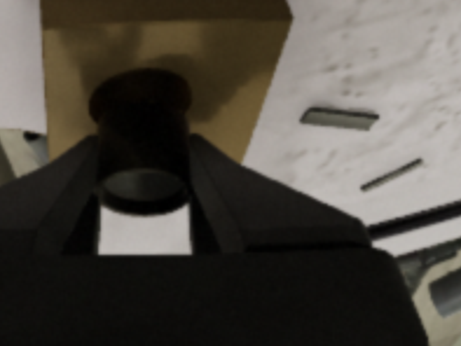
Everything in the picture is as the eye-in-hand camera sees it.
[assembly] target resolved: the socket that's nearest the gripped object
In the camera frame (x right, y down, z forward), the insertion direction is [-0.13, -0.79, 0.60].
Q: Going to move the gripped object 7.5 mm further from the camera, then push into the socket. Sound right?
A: Not yet. That move goes the wrong way. Swing the gripped object's rear end 8° to the right, pivoting on its leading end. Shift the gripped object 7.5 mm nearer to the camera. Then push it straight in.
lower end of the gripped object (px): x=143, y=128
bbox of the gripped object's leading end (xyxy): [96, 100, 190, 154]
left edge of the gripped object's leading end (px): x=96, y=131
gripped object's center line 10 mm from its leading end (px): x=143, y=162
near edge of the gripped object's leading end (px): x=138, y=100
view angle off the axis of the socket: 52°
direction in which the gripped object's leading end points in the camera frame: [0.00, -0.81, 0.59]
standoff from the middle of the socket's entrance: 2.5 mm
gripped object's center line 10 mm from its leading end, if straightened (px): x=149, y=161
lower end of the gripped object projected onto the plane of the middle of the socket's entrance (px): x=142, y=121
